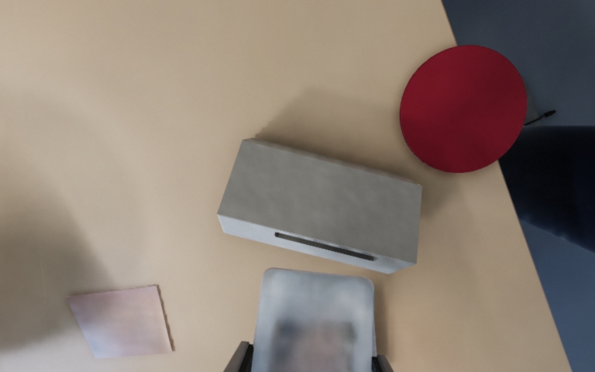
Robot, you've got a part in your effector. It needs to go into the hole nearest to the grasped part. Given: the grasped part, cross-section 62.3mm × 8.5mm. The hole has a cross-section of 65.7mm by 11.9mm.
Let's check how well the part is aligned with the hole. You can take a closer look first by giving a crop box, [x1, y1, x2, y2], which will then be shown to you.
[190, 152, 410, 372]
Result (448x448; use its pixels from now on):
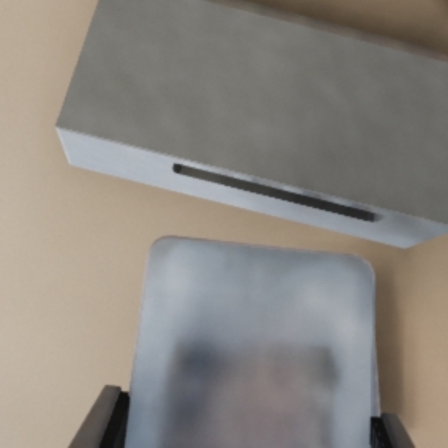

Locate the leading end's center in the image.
[261, 245]

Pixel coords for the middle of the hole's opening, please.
[277, 193]

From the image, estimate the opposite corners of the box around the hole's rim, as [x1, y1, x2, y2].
[171, 162, 388, 223]

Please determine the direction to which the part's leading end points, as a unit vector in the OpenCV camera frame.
[0.10, -0.94, 0.33]

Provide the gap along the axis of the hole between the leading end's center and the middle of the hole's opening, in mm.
18 mm

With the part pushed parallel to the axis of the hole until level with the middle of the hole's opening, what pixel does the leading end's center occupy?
[273, 183]

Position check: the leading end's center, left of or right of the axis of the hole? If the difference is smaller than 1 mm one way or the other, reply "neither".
Left

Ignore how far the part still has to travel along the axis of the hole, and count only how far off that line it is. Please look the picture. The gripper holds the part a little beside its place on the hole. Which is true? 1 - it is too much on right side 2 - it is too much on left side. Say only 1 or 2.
2

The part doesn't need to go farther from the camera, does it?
Yes, it does.

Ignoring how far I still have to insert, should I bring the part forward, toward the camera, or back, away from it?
I should bring it back.

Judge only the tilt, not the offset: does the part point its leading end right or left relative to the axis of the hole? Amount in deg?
Left, 7°

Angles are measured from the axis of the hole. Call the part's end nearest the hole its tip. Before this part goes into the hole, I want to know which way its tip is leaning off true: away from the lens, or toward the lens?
Toward the lens

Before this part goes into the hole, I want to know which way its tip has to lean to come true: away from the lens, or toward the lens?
Away from the lens

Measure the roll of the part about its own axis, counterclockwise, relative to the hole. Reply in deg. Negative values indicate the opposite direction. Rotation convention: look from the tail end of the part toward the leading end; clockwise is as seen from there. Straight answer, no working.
5
